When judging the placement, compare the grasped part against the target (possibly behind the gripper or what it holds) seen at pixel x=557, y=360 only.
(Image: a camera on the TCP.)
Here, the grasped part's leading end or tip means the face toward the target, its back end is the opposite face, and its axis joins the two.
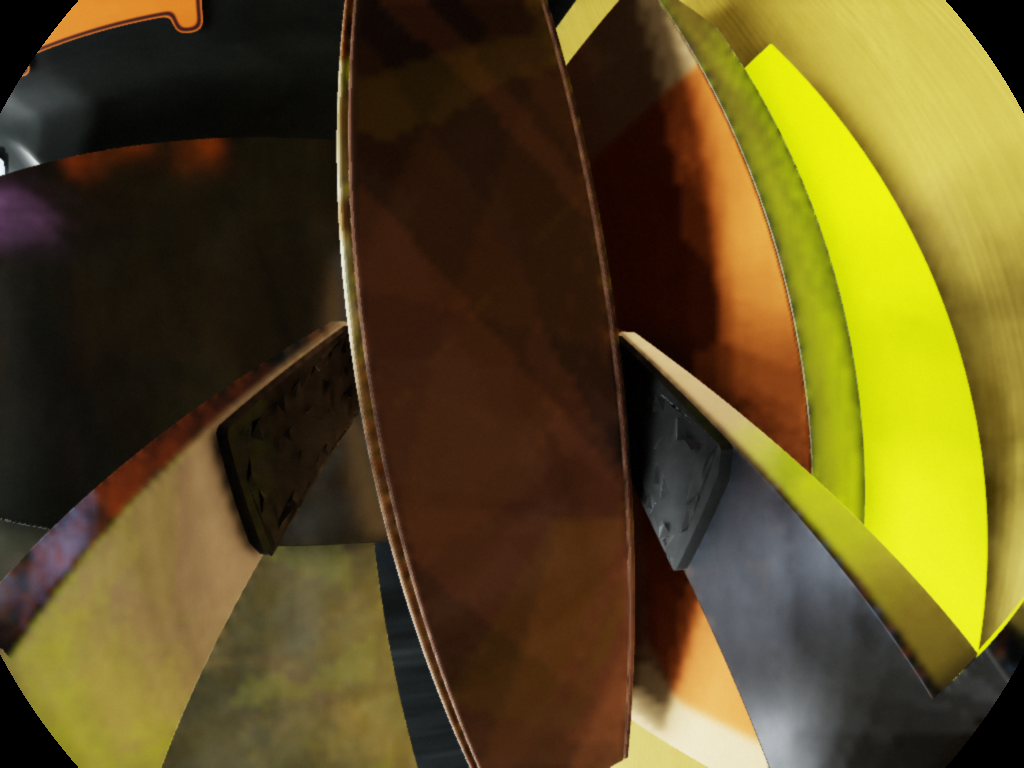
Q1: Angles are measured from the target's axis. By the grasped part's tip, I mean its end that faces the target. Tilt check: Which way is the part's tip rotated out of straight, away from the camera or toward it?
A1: The tip is rotated 2° toward the camera.
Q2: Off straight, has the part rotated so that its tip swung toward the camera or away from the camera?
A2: Toward the camera
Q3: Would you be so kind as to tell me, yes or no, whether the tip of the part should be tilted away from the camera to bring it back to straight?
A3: Yes
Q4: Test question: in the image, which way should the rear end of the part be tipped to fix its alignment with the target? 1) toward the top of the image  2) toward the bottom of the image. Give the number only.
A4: 1
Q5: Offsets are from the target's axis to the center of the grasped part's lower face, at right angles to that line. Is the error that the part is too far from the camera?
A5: Yes
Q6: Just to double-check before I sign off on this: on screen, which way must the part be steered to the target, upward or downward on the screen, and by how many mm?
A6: Downward, 22.2 mm
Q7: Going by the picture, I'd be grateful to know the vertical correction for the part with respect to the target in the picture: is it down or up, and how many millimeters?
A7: Down, 22.2 mm
